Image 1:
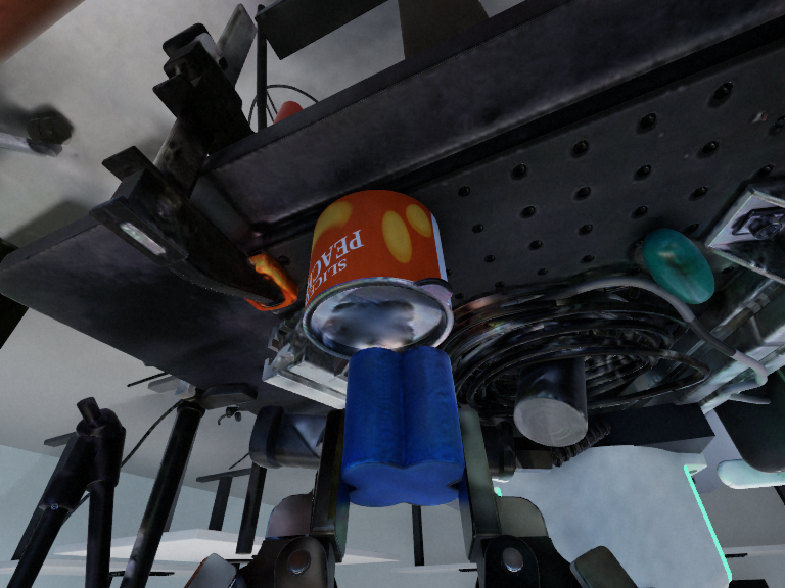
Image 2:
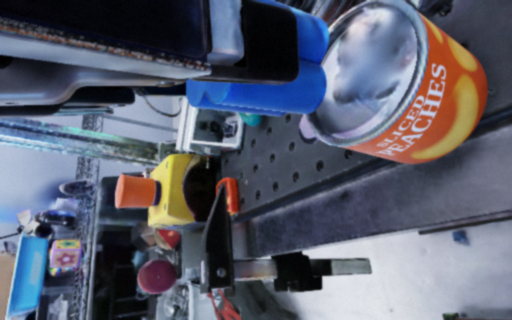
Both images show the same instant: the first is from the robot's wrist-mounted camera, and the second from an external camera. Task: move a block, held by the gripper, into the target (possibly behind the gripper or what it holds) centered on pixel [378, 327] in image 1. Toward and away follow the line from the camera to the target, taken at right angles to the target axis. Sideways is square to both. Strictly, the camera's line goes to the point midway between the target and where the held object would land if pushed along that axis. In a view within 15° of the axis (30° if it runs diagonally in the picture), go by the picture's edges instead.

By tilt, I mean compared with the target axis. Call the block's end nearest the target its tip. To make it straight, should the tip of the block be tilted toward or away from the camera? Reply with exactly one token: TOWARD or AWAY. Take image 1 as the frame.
TOWARD

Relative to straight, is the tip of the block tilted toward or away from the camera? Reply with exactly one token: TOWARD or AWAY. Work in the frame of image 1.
AWAY

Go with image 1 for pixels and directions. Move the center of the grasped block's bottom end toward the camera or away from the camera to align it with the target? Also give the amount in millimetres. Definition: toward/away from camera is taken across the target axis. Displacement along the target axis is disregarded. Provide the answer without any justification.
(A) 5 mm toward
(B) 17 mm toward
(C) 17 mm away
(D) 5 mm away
D

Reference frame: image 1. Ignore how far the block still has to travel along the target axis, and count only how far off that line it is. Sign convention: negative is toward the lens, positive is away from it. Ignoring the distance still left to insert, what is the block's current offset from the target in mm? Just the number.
-5

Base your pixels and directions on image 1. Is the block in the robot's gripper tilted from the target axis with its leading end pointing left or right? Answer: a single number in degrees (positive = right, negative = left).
0

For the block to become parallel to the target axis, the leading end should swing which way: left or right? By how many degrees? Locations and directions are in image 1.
0°
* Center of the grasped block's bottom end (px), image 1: [399, 376]
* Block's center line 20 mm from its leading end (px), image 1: [401, 425]
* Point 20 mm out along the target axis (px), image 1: [379, 369]
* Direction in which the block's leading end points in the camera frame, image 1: [-0.02, -0.69, 0.72]
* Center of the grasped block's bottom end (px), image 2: [294, 70]
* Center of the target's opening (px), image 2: [352, 73]
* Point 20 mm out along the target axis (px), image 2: [320, 58]
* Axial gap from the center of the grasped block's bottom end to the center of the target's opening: 26 mm
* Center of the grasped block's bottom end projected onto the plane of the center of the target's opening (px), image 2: [336, 87]
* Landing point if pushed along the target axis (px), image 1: [396, 320]
